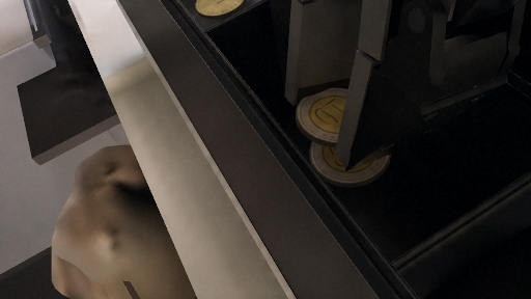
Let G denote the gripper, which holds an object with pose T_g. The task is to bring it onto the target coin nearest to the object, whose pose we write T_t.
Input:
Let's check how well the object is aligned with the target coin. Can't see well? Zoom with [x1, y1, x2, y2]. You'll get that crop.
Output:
[260, 30, 440, 210]
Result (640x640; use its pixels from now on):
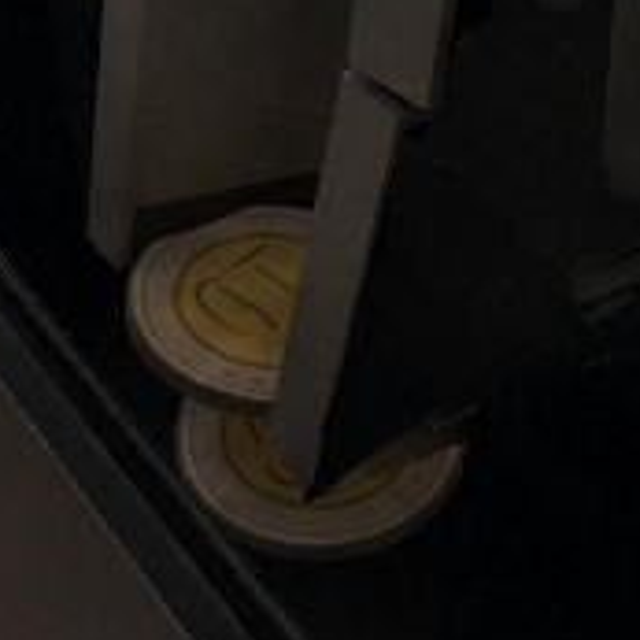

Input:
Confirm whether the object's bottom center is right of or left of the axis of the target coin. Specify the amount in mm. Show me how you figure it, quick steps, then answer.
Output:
Bottom at (271, 313), target coin at (317, 426)
Gap along the axis ≈ 9.5 mm
Pushed straight on, it lands at (277, 376)
Its miss has a component of 35.7 px left
Scale that way ≈ 10.7 px/mm
Offset = 35.7 / 10.7 = 3.3 mm
Answer: Left, 3.3 mm

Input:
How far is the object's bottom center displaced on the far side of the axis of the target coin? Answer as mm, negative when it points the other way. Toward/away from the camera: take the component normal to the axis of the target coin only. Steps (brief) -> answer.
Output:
Bottom at (271, 313), target coin at (317, 426)
Gap along the axis ≈ 9.5 mm
Pushed straight on, it lands at (277, 376)
Its miss has a component of 52.4 px away from the camera
Scale that way ≈ 8.41 px/mm
Offset = 52.4 / 8.41 = 6.2 mm
Answer: 6.2

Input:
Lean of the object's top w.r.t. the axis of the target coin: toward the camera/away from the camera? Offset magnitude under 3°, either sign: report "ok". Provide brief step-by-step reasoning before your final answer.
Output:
Bottom at (271, 313)
10 mm back along its center line: (283, 229)
If it were straight, that would be at (264, 238)
The difference has a component of 9.4 px away from the camera
At about 8.49 px/mm, that's 9.4 / 8.49 = 1.1 mm
Its top leans asin(1.1 / 10) = 6° that way, so its bottom points toward the camera
Answer: Away

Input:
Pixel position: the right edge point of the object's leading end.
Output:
(420, 318)

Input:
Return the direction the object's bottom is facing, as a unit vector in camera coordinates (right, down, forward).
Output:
[0.02, 0.68, 0.74]
